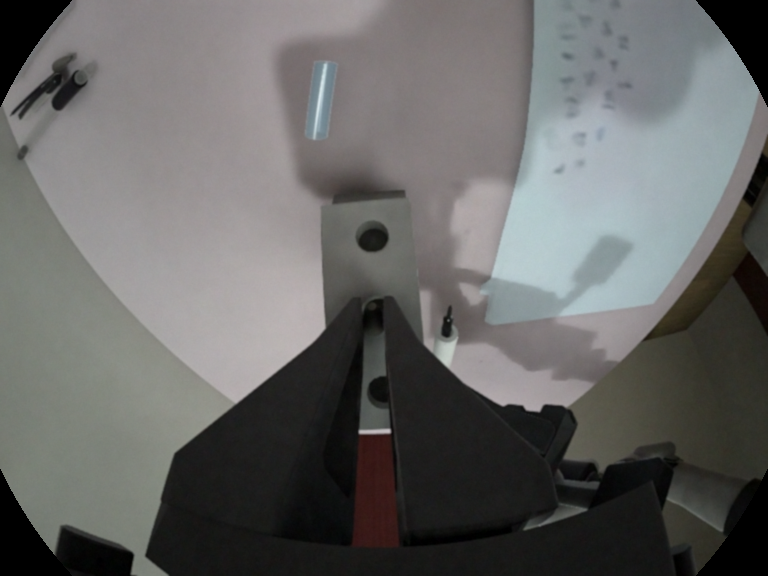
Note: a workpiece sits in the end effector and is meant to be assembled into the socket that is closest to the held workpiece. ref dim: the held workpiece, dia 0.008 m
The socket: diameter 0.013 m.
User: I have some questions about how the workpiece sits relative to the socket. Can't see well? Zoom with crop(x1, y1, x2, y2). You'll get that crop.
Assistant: crop(310, 270, 420, 380)
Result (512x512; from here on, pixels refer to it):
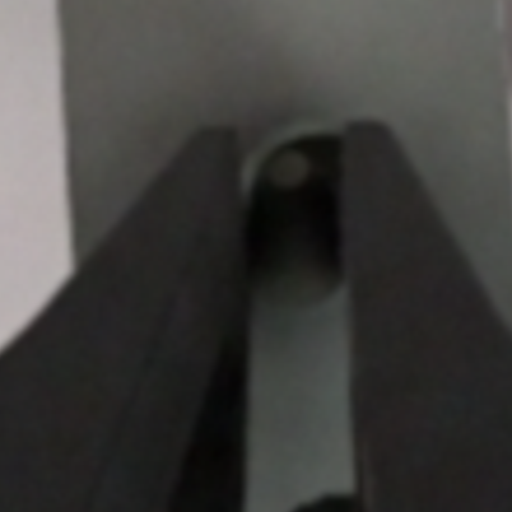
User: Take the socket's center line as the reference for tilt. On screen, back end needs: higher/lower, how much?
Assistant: Lower, 23°
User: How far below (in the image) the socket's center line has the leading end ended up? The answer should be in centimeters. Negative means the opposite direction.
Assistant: 0.5
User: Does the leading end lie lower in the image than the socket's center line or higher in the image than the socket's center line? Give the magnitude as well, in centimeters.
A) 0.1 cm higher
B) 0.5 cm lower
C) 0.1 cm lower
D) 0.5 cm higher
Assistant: B
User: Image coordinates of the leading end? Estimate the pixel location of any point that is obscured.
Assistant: [297, 263]
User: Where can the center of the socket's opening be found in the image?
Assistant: [315, 202]
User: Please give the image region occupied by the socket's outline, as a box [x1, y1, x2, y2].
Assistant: [234, 121, 398, 283]
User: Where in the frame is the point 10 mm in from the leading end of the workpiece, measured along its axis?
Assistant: [291, 207]
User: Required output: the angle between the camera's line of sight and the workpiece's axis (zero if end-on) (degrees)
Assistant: 23
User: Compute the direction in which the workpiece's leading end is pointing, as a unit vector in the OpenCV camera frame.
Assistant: [0.01, 0.51, 0.86]
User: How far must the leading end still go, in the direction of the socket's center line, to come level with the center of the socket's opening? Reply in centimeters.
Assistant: Hard to tell from nearly end-on: roughly 0 to 0.7 cm. A look from the side would settle it.
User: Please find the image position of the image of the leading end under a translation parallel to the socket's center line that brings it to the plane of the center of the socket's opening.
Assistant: [298, 263]
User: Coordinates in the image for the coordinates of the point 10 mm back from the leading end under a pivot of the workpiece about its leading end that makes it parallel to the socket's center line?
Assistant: [288, 263]
